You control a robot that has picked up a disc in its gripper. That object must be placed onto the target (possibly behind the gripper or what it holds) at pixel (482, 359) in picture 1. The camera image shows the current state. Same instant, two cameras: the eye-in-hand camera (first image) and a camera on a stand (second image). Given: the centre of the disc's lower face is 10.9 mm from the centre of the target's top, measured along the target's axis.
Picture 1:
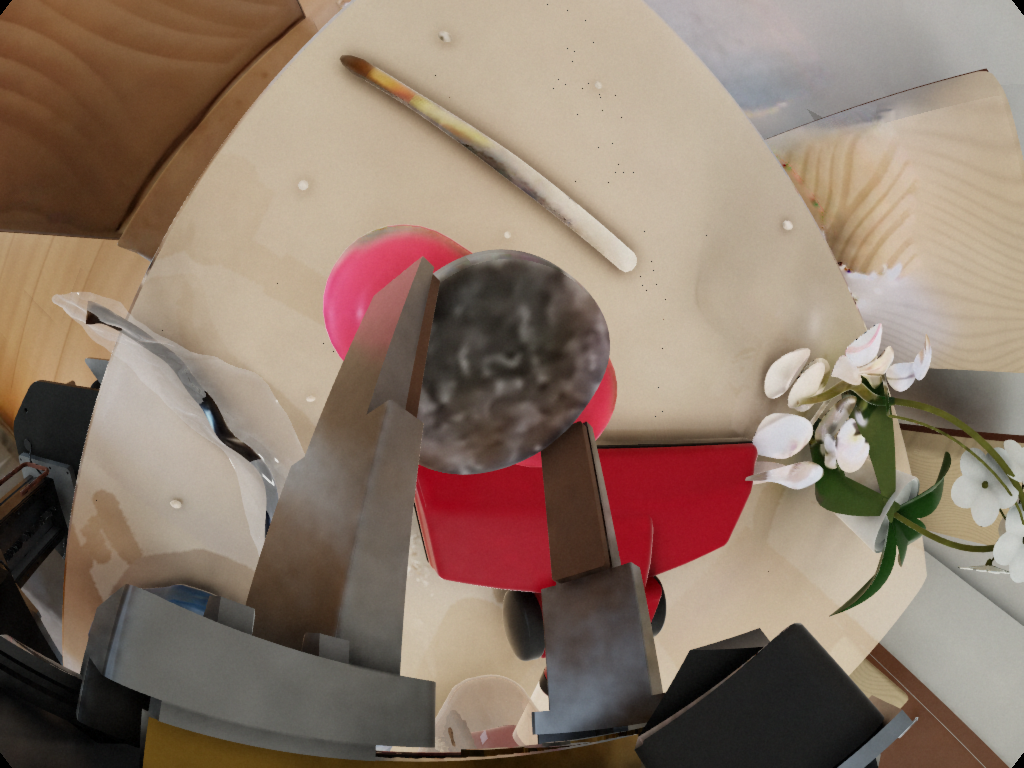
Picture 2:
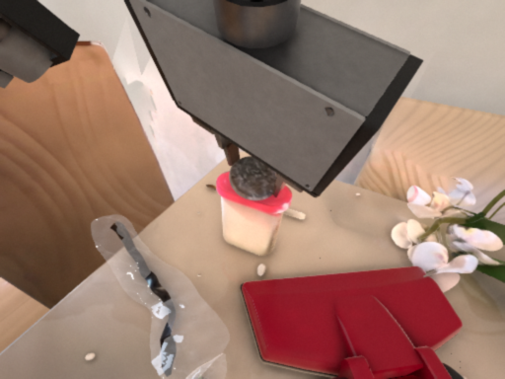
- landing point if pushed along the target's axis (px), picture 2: [254, 186]
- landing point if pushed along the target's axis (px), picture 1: [484, 358]
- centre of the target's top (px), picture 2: [253, 186]
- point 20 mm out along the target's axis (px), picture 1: [495, 377]
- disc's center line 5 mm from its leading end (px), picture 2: [255, 176]
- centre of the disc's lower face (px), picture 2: [254, 179]
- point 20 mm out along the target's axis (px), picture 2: [254, 173]

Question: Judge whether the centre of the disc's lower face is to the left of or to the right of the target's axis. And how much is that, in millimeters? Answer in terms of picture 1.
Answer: 0 mm

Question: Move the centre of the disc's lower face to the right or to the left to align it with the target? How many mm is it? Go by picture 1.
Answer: 0 mm

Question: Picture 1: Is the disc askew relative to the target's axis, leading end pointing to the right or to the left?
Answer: left
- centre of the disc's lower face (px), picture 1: [490, 368]
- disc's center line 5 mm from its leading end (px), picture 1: [495, 377]

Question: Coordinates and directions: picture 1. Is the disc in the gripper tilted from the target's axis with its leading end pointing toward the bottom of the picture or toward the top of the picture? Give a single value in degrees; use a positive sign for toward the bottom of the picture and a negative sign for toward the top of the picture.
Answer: -14

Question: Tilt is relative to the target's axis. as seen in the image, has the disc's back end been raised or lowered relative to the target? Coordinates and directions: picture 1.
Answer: it's been lowered.
